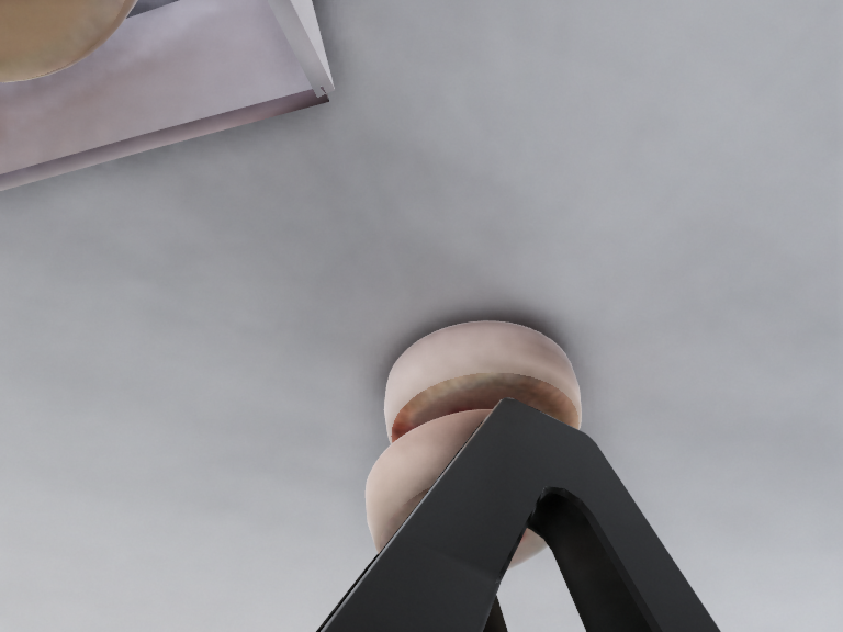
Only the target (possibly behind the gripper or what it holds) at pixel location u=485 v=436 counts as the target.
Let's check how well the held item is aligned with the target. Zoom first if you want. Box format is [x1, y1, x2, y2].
[240, 152, 720, 632]
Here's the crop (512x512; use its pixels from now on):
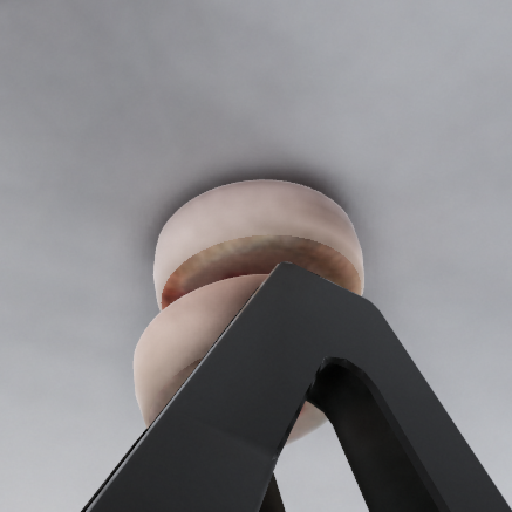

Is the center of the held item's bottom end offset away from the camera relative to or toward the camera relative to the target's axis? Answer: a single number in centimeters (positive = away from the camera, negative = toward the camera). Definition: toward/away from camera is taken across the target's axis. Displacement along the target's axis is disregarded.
0.24

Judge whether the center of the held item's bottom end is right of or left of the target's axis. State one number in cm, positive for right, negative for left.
-0.37

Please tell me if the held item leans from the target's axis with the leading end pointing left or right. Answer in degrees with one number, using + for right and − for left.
-10

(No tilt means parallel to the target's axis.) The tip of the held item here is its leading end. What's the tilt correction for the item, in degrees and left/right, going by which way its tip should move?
10° right

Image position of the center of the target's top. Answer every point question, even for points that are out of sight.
(261, 303)

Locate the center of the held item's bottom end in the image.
(234, 337)

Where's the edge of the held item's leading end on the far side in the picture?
(241, 392)

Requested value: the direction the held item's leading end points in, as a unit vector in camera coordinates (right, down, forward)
[-0.21, -0.68, 0.70]

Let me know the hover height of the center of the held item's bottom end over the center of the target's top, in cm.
0.30 cm

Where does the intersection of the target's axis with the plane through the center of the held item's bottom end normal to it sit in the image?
(263, 323)

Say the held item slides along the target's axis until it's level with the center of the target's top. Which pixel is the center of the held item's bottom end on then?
(233, 317)
